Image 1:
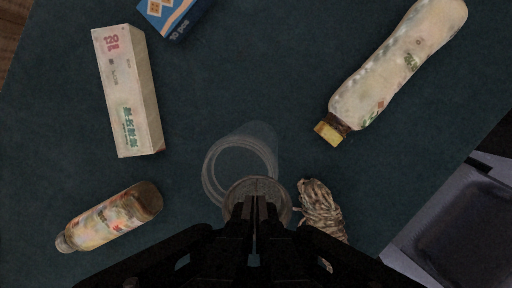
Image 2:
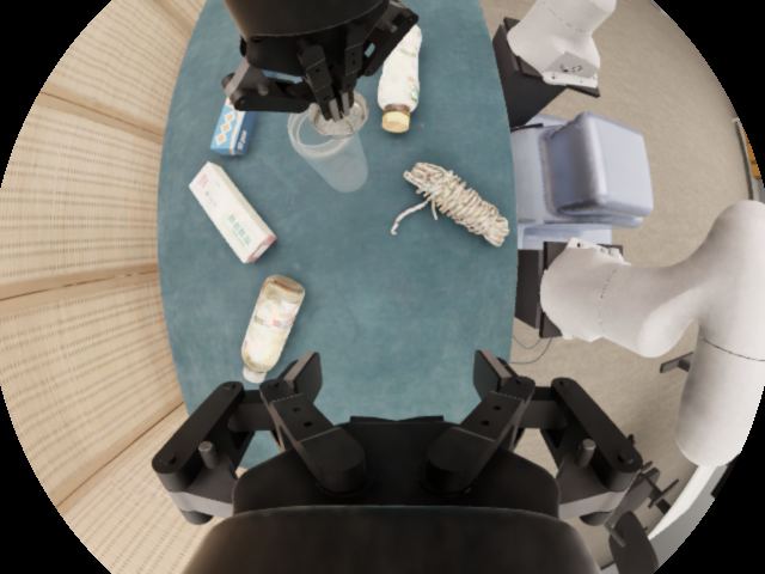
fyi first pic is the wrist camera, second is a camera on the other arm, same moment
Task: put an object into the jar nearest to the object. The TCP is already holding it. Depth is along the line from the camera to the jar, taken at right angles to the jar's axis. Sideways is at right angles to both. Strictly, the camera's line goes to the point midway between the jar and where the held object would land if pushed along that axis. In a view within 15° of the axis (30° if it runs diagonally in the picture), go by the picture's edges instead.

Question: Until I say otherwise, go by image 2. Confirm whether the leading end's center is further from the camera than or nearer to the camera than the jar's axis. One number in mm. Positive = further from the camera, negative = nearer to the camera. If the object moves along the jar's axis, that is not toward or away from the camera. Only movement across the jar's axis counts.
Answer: -12.9

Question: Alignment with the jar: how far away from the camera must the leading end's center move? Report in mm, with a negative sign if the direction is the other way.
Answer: 12.9
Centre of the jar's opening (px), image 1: (236, 178)
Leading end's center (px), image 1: (257, 200)
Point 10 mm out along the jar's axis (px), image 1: (233, 183)
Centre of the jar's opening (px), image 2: (316, 119)
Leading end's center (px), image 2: (339, 119)
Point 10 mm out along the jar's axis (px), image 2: (313, 115)
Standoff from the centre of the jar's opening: 3.9 mm
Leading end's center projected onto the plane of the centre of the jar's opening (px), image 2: (340, 120)
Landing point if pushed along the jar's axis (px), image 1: (257, 198)
